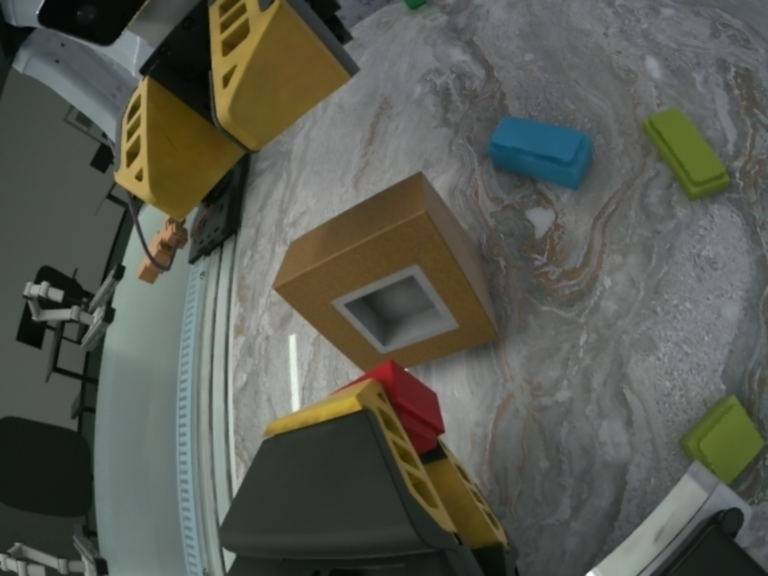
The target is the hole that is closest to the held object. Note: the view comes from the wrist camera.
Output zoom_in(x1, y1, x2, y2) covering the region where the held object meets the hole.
zoom_in(280, 220, 490, 430)
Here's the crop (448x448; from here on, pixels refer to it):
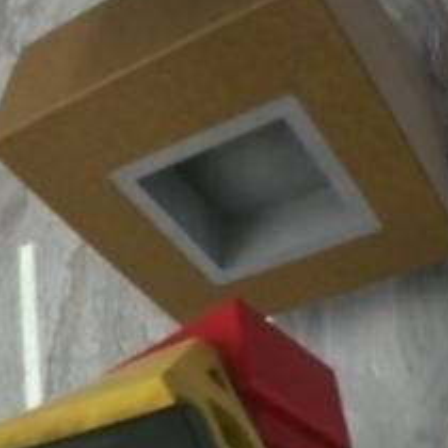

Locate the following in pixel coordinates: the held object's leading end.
(222, 373)

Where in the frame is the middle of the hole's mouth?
(249, 202)

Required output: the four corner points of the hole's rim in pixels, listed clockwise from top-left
(134, 180), (282, 116), (359, 223), (222, 271)

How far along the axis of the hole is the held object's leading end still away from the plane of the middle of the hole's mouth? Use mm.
37.7 mm

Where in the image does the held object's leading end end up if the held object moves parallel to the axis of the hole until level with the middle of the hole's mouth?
(230, 225)

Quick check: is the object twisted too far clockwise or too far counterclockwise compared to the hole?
counterclockwise

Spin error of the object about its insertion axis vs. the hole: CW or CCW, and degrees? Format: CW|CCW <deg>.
CCW 7

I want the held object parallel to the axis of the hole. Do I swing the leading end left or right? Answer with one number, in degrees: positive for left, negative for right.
-7

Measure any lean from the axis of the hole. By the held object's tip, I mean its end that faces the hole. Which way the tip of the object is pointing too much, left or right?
It points too much to the left.

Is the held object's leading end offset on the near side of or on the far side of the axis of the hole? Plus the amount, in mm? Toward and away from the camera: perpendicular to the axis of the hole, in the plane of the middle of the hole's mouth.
7.7 mm to the far side

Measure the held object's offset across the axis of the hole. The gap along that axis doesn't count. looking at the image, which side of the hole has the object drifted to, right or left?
left

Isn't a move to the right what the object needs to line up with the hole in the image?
Yes

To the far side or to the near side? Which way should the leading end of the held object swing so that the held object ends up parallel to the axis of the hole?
Near side

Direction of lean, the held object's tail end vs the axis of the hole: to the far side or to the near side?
Near side

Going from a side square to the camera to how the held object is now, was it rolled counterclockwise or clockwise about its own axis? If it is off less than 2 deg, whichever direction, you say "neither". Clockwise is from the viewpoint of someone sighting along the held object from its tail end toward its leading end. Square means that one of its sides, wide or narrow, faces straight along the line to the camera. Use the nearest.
Counterclockwise

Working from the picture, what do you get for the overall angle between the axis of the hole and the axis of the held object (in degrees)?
10
